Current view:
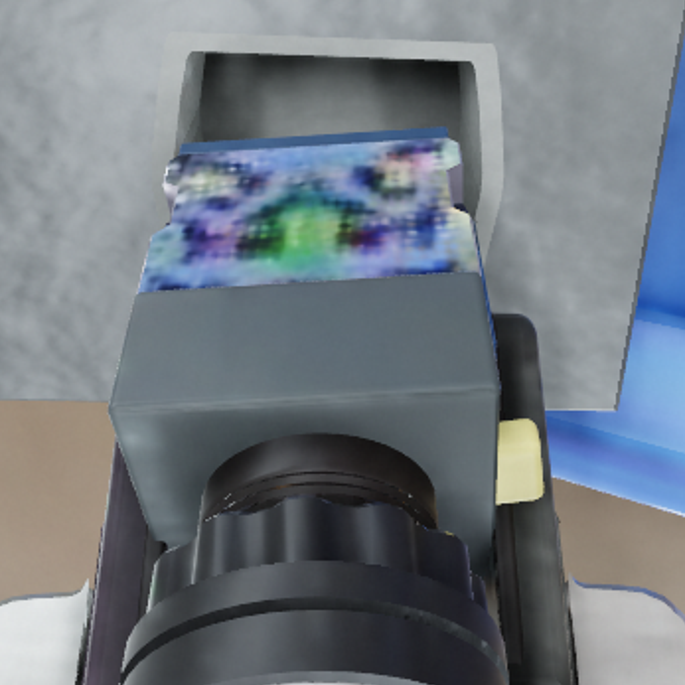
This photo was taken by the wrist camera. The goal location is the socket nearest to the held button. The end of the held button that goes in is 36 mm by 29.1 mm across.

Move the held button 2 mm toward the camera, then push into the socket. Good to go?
Not yet. Swing the held button's back end 14 degrees toward the camera, pivoting on its leading end. Twist it 6 degrees clockwise, as seen from its back end. Then make that move, and guide it straight in.
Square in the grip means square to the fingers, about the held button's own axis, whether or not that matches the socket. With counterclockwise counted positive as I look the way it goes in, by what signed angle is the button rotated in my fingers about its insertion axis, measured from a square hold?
4°
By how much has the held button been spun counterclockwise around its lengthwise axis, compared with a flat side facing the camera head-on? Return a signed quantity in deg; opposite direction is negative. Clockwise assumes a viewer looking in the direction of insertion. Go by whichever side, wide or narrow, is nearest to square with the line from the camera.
6
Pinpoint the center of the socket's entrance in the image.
x=328, y=180
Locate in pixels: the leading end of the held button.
x=324, y=228
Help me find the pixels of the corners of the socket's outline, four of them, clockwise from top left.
x=168, y=50, x=493, y=61, x=470, y=294, x=178, y=287
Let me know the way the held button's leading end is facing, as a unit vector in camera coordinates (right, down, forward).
[-0.03, -0.61, 0.79]
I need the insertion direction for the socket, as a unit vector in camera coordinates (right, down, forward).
[-0.03, -0.40, 0.91]
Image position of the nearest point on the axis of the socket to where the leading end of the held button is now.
x=327, y=214
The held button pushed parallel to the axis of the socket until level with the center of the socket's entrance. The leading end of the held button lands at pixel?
x=326, y=193
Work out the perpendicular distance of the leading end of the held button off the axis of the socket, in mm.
2 mm
